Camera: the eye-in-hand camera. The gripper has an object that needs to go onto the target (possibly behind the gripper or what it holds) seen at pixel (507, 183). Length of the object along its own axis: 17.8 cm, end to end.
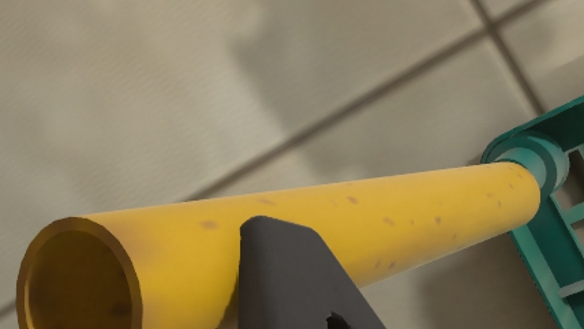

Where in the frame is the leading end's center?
[506, 194]
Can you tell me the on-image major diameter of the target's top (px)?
53 px
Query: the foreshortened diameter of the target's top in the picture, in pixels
48 px
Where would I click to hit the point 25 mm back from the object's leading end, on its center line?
[481, 201]
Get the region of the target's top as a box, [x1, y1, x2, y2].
[482, 158, 533, 208]
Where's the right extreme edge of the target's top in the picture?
[533, 186]
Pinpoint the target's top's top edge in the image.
[507, 158]
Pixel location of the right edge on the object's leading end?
[540, 198]
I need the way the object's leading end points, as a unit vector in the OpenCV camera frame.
[0.52, 0.07, 0.85]
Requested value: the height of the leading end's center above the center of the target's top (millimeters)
9 mm
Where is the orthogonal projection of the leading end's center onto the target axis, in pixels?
[501, 189]
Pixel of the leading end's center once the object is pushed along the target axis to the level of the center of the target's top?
[512, 189]
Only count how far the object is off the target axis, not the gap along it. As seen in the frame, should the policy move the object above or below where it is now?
Above
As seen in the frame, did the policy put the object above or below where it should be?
Below
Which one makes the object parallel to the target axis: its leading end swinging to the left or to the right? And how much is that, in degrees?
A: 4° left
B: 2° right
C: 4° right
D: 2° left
A
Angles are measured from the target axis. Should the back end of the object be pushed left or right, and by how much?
Right, 4°
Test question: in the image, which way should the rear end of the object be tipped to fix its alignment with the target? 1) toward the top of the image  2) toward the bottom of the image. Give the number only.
2
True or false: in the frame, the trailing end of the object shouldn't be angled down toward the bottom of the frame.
False
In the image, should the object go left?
Yes
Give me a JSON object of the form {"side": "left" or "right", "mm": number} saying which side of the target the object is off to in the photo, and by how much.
{"side": "right", "mm": 2}
